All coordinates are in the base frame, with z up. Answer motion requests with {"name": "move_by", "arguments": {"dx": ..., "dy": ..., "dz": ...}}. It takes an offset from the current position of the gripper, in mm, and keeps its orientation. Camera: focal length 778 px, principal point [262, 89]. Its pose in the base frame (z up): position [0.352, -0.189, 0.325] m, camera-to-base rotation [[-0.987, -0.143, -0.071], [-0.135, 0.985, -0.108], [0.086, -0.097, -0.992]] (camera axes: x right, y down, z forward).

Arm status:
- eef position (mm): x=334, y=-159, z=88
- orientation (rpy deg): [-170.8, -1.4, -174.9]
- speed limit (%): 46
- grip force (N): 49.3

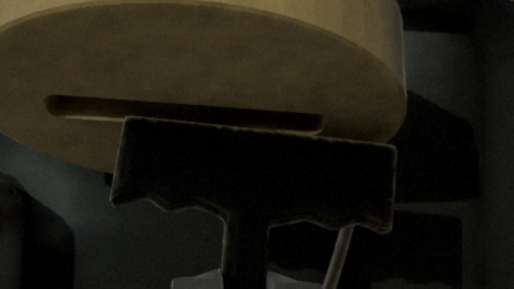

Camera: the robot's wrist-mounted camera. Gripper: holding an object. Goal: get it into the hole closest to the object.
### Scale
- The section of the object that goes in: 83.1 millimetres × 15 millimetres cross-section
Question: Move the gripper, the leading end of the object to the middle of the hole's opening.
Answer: {"name": "move_by", "arguments": {"dx": 23, "dy": -2, "dz": -1}}
